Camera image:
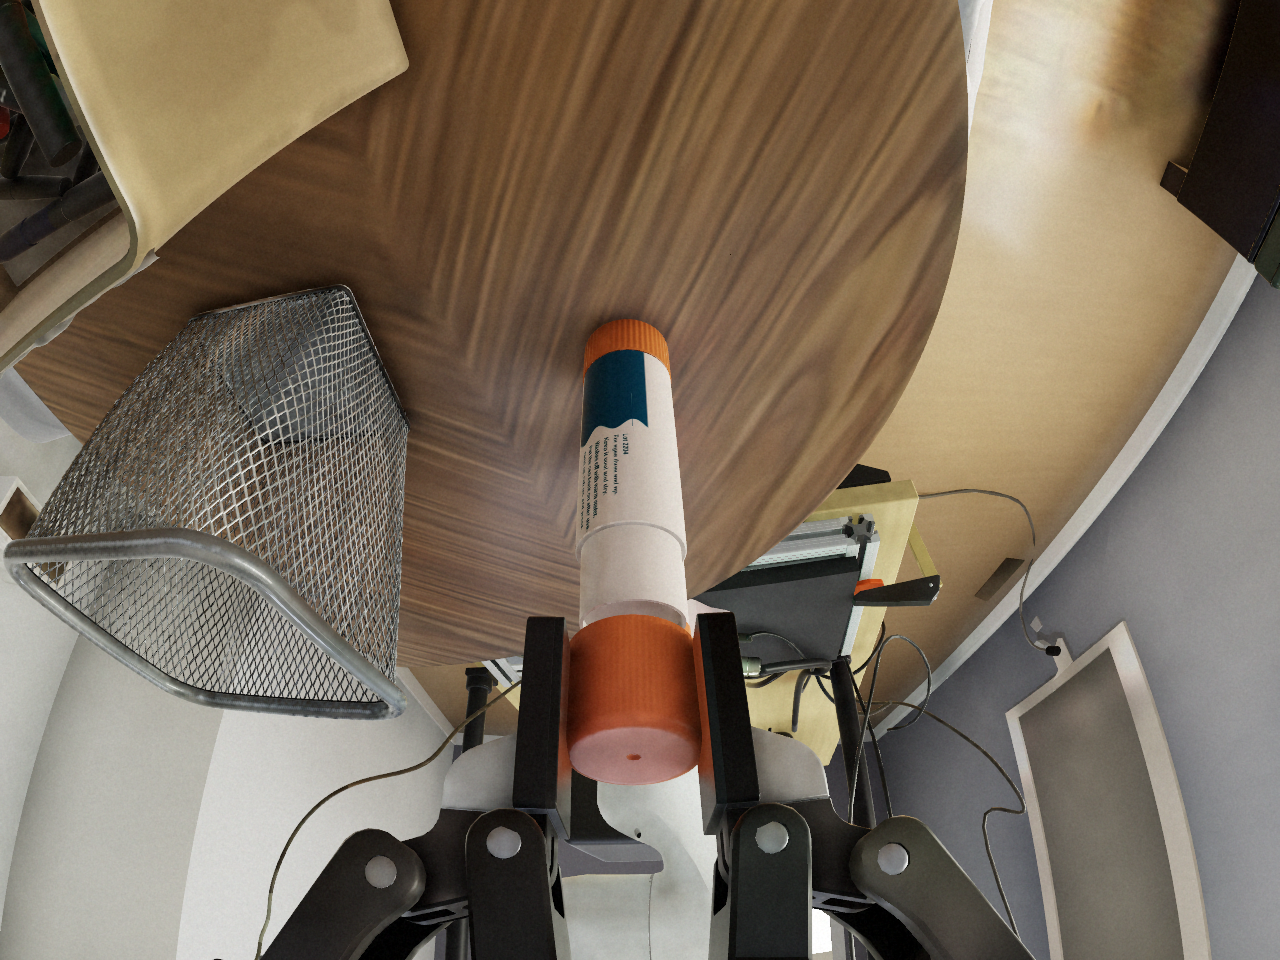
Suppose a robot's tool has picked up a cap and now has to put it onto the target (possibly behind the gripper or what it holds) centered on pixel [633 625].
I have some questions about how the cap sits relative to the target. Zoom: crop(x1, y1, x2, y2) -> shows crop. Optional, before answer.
crop(490, 500, 750, 760)
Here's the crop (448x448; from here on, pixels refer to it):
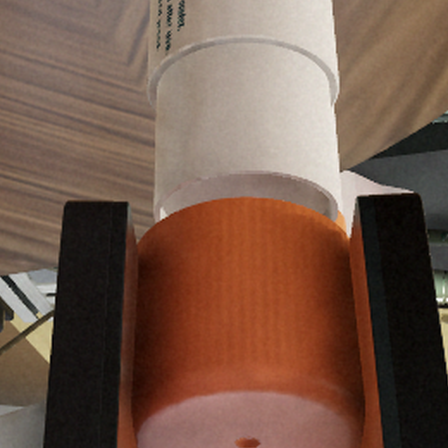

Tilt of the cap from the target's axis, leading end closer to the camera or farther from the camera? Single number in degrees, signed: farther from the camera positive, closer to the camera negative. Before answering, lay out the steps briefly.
If it were straight, the cap would be seen about 66° from end-on
It's seen about 52° from end-on
Its rear end leans 66 - 52 = 14° closer to the camera, so its leading end points farther from the camera
Final answer: +14

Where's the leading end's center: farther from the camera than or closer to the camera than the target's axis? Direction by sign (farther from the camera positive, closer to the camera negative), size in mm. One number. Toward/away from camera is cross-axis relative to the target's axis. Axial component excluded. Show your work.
Leading end at [245, 269], target at [246, 216]
Gap along the axis ≈ 9.0 mm
Pushed straight on, it lands at [243, 205]
Its miss has a component of 11.5 px closer to the camera
Scale that way ≈ 3.51 px/mm
Offset = 11.5 / 3.51 = 3.3 mm
Final answer: -3.3
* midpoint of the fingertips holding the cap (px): [243, 246]
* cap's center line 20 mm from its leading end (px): [247, 409]
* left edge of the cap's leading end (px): [132, 270]
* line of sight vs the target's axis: 63°
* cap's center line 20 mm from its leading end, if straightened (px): [248, 425]
